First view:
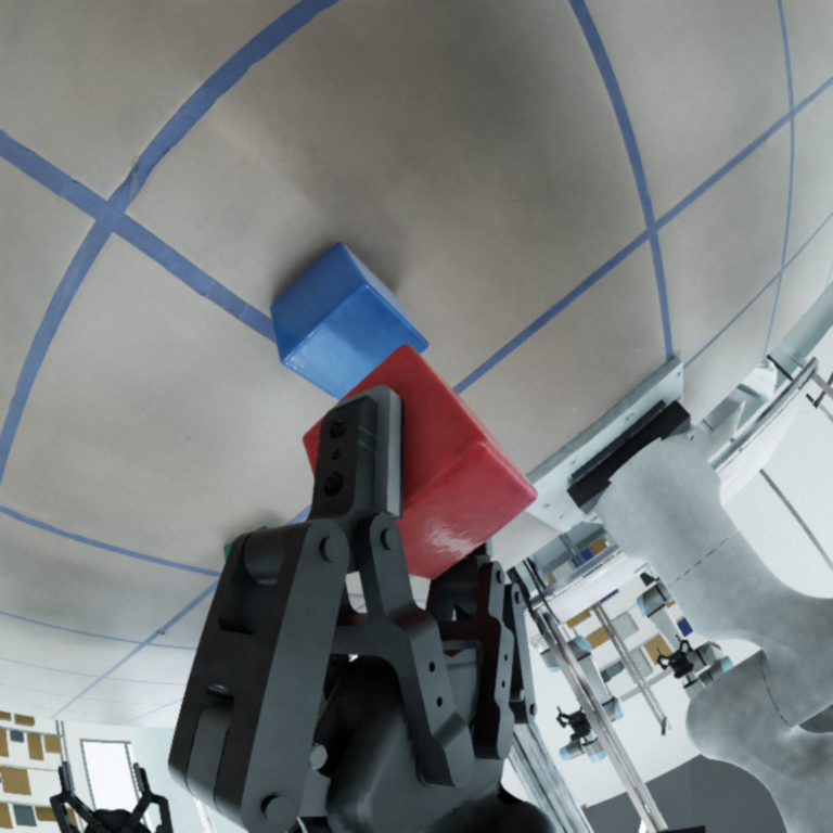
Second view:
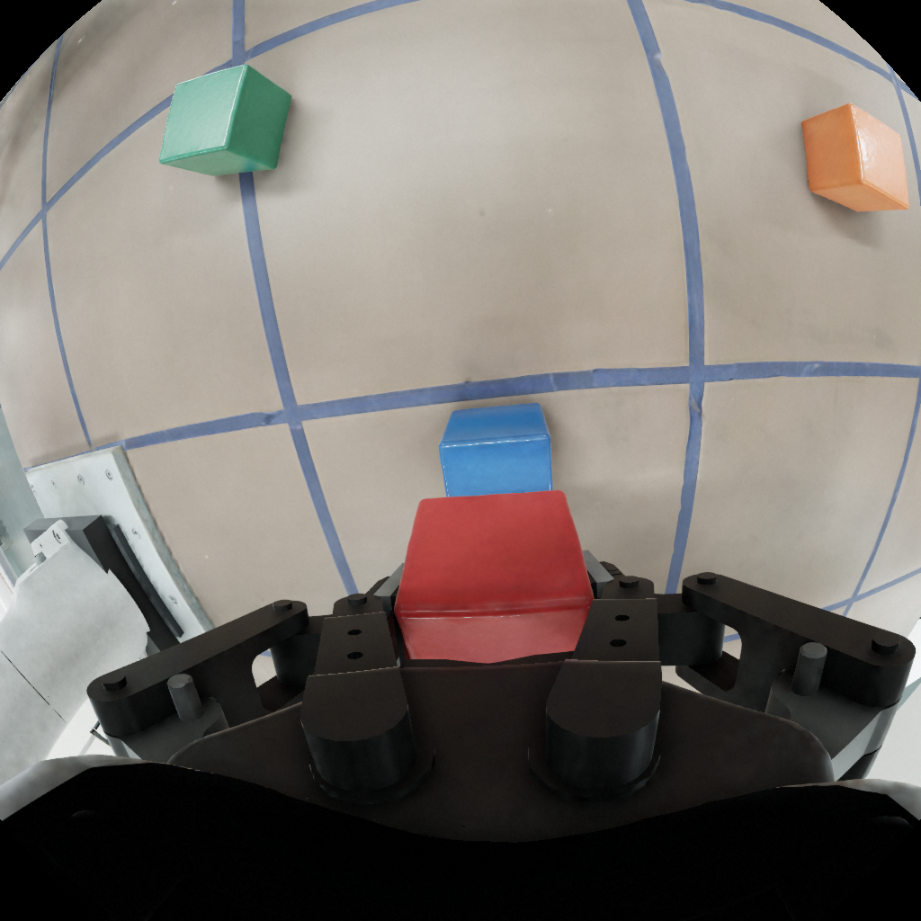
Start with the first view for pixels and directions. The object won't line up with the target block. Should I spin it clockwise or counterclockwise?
Spin it 2.1° counterclockwise.
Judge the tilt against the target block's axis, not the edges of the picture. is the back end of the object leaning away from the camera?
no
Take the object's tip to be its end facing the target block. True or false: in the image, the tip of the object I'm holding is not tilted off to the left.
False
